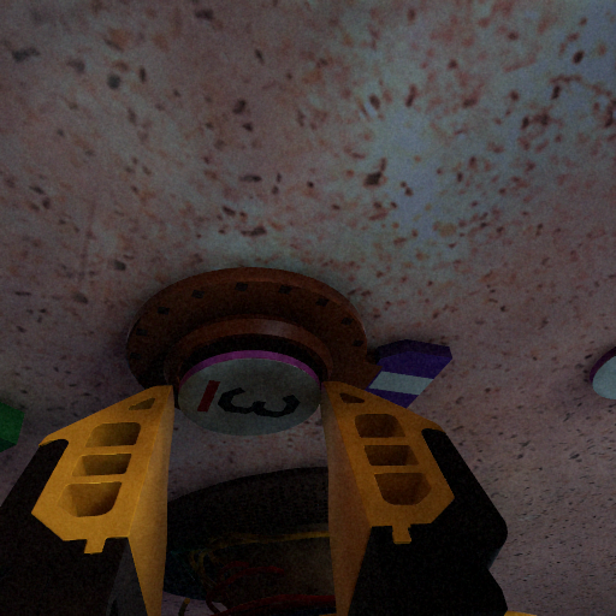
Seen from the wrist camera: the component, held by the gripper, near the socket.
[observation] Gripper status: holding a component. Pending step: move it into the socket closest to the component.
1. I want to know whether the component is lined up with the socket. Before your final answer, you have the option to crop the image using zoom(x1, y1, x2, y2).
zoom(120, 260, 380, 520)
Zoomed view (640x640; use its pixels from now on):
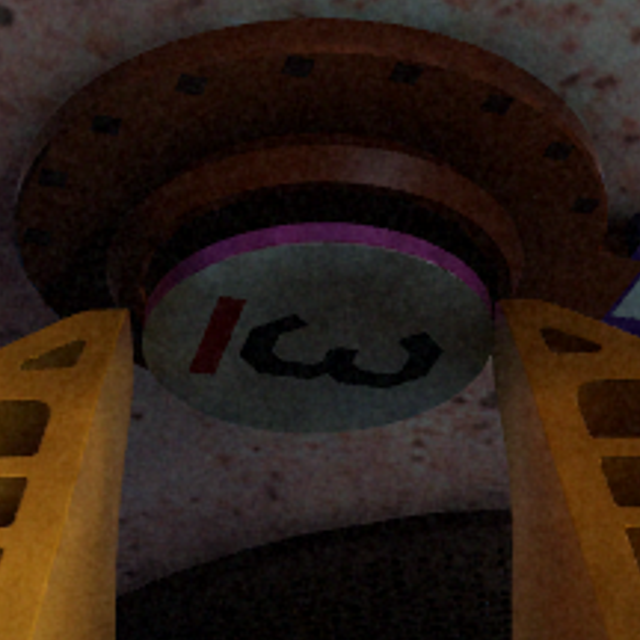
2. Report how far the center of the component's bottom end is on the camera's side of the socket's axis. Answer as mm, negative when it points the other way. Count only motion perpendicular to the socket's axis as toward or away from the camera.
3
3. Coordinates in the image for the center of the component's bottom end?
[320, 323]
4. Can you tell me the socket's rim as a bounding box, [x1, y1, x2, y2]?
[136, 192, 493, 391]
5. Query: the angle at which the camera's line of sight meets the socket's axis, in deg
57
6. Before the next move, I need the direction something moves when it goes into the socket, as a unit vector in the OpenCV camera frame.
[-0.08, -0.76, 0.64]
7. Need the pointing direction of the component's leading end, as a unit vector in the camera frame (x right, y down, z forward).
[-0.07, -0.76, 0.65]
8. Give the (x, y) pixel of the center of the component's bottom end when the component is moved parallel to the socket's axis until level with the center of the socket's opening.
[319, 288]
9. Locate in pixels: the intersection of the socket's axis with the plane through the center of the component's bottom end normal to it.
[318, 336]
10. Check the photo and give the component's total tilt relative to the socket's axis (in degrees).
1
